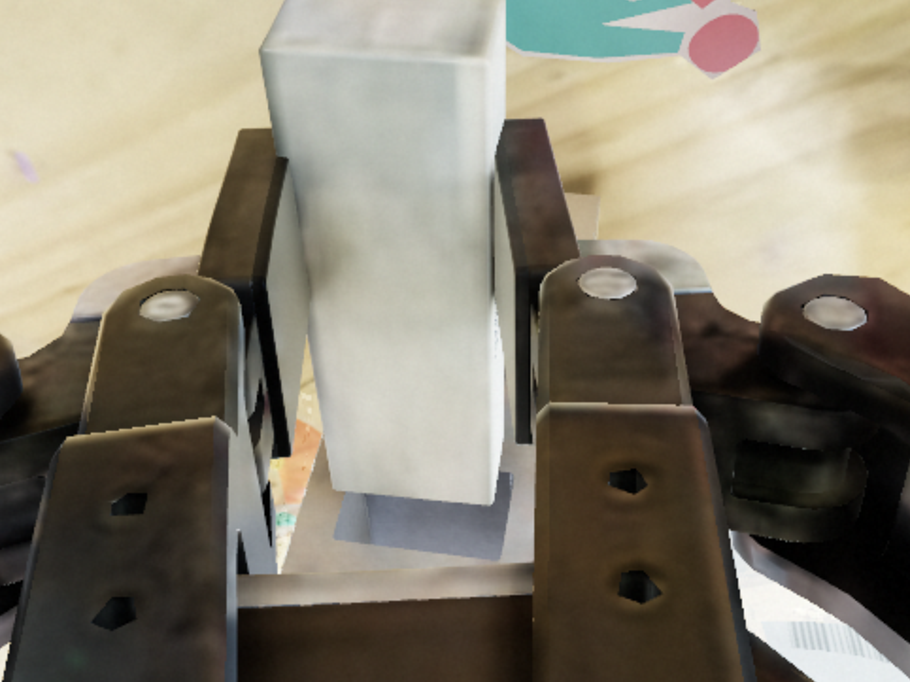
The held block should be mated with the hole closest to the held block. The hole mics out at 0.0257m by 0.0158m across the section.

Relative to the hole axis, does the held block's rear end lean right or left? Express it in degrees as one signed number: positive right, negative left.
1

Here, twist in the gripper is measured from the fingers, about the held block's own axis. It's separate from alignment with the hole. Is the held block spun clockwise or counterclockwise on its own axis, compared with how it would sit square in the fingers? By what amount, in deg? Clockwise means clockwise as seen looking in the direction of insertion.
11° clockwise

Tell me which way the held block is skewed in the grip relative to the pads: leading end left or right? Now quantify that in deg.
0°

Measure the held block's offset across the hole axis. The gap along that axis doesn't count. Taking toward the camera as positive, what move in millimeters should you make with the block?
6 mm

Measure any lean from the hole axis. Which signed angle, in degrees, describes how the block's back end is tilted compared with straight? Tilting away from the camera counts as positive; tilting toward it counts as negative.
+4°
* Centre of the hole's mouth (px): (425, 505)
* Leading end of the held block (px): (420, 461)
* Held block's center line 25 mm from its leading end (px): (411, 348)
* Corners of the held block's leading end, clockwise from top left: (352, 418), (504, 432), (492, 507), (332, 491)
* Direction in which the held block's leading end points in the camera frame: [0.01, 0.71, 0.71]
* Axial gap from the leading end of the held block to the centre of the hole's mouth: 3 mm
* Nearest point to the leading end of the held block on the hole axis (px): (424, 494)
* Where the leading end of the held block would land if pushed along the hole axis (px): (421, 472)
